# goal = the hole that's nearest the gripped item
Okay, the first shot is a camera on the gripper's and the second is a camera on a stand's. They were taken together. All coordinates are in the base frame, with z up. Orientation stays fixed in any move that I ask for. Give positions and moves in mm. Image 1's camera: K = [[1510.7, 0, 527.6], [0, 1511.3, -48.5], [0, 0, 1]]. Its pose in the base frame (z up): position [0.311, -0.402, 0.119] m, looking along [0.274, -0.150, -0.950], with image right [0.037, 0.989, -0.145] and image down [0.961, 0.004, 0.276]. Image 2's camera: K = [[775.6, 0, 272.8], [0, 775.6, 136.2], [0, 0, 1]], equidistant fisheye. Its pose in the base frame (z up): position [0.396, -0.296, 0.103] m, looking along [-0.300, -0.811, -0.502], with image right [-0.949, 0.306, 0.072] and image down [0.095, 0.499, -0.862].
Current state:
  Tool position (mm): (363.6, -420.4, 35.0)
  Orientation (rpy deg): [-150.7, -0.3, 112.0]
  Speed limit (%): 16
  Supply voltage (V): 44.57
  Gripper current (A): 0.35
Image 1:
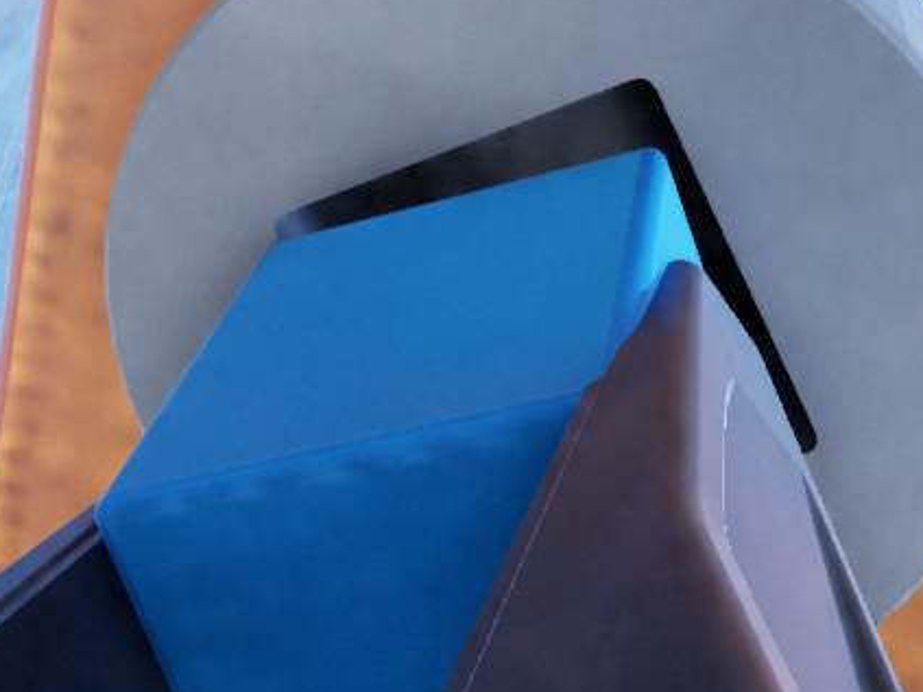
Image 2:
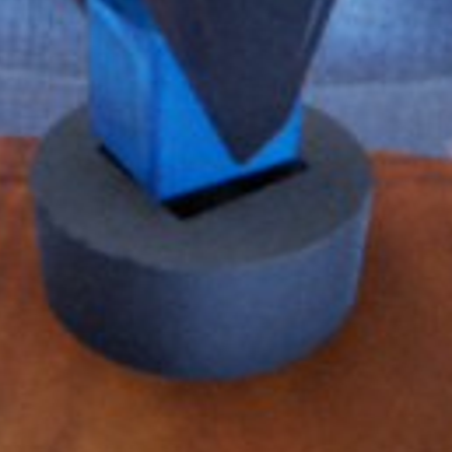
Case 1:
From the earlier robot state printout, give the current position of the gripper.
(363.6, -420.4, 35.0)
